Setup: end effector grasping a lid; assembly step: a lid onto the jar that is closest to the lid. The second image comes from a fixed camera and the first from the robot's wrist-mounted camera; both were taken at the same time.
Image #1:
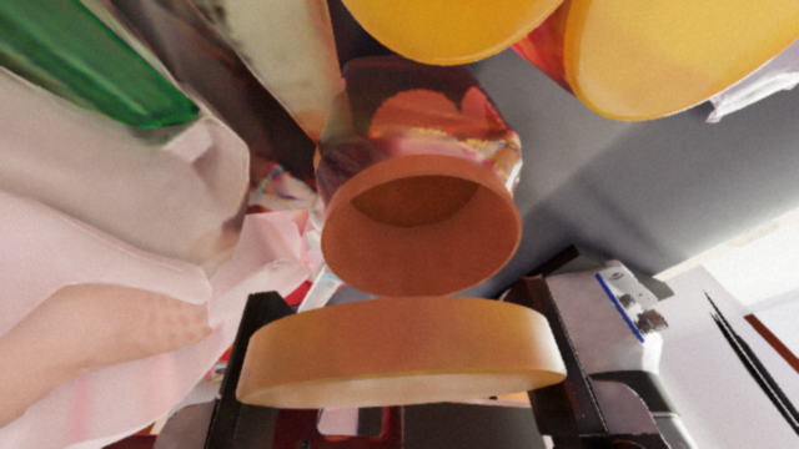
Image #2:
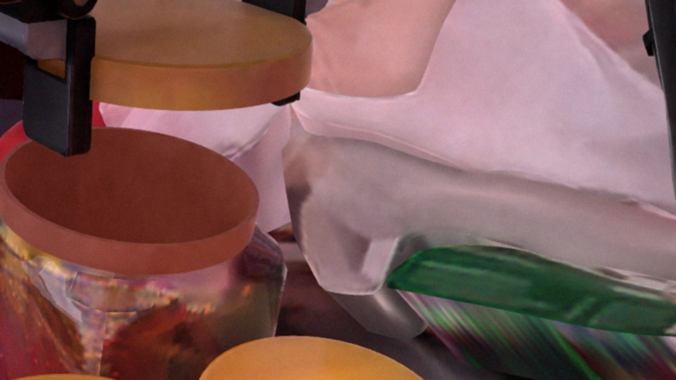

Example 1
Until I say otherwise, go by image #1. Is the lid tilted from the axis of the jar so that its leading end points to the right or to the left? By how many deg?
0 degrees

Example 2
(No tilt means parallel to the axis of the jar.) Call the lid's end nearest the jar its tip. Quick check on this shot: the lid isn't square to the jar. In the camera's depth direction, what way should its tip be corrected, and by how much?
Away from the camera, 7°
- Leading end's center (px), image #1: (401, 349)
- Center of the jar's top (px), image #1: (421, 252)
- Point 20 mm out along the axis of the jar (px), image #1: (426, 300)
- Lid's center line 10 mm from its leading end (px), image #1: (403, 389)
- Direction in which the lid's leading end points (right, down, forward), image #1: [-0.06, -0.80, 0.60]
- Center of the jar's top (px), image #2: (131, 182)
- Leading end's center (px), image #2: (170, 65)
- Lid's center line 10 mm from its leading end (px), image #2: (172, 30)
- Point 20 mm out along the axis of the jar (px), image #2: (139, 118)
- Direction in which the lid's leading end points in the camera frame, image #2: [-0.08, 0.93, 0.37]
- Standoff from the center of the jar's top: 34.6 mm
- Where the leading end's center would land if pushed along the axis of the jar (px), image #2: (155, 175)
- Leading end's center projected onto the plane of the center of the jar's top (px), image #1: (397, 253)
